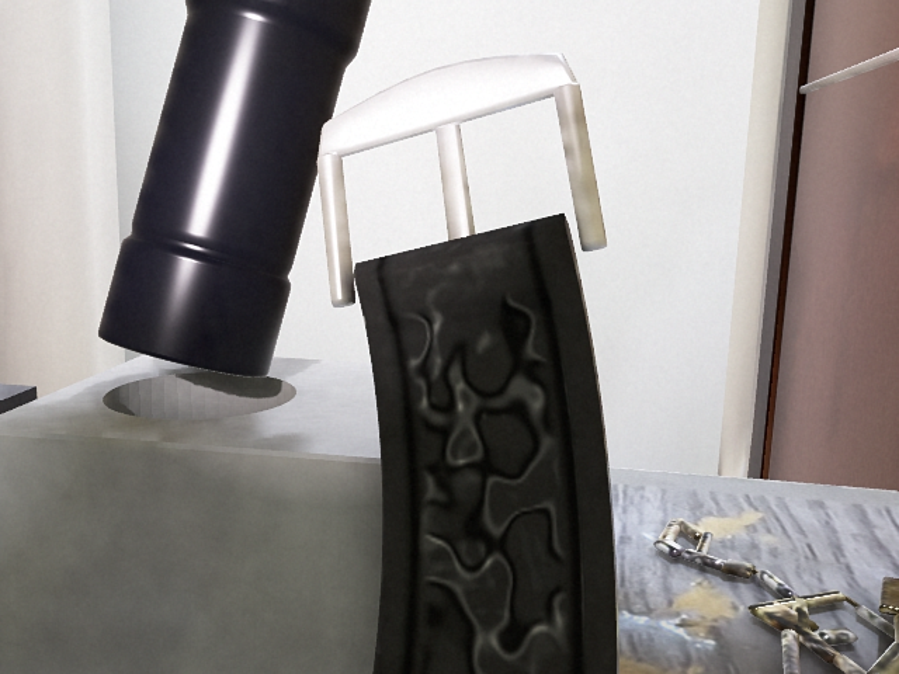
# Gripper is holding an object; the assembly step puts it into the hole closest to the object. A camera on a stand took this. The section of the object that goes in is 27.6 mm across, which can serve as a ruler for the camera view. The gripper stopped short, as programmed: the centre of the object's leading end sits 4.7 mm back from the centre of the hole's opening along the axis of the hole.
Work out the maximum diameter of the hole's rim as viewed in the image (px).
194 px
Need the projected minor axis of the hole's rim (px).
47 px
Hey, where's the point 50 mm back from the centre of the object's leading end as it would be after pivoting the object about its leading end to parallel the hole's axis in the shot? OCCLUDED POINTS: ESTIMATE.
(174, 38)
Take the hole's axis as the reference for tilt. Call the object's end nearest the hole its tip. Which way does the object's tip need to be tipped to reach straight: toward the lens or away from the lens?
Away from the lens, by 7°.
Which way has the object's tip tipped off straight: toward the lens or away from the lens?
Toward the lens, by 7°.
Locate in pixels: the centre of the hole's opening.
(202, 393)
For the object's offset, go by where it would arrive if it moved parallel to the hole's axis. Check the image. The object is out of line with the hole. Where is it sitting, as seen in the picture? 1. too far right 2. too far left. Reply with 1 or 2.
2
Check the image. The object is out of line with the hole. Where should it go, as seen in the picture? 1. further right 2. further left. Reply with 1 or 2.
1
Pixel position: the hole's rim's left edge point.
(102, 398)
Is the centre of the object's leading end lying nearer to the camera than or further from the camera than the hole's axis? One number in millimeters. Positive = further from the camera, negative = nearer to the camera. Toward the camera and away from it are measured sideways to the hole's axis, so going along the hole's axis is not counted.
6.3
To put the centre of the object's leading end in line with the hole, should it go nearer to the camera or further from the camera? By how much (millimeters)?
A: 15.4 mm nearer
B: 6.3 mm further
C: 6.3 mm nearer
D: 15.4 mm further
C
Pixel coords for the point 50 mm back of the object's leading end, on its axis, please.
(263, 63)
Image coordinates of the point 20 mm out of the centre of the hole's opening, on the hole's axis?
(198, 268)
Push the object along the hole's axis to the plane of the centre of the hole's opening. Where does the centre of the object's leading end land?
(185, 384)
